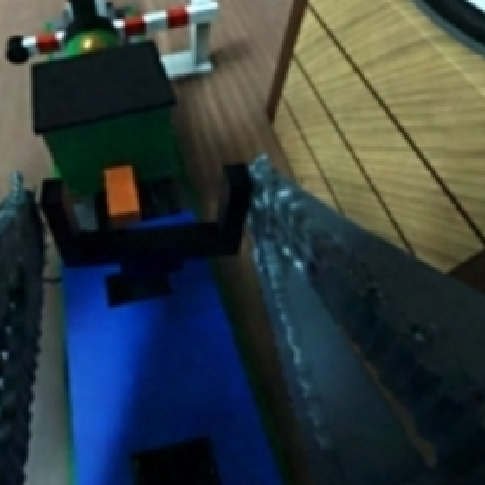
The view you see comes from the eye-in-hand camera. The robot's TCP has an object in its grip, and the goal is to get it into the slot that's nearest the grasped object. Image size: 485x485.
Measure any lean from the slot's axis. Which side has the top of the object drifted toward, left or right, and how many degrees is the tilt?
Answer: Right, 3°
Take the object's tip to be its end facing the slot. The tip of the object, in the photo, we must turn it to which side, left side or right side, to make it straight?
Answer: right
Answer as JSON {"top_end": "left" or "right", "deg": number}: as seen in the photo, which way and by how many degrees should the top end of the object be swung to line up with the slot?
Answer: {"top_end": "left", "deg": 3}
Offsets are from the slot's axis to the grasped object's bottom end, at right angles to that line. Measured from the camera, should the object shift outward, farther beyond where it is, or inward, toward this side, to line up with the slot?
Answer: Outward
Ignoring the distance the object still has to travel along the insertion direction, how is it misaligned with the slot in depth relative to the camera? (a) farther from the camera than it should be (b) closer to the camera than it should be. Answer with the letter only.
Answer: b
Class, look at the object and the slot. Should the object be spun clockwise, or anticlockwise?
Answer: anticlockwise
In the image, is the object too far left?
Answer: No
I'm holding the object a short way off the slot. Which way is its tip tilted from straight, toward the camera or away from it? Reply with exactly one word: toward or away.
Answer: toward
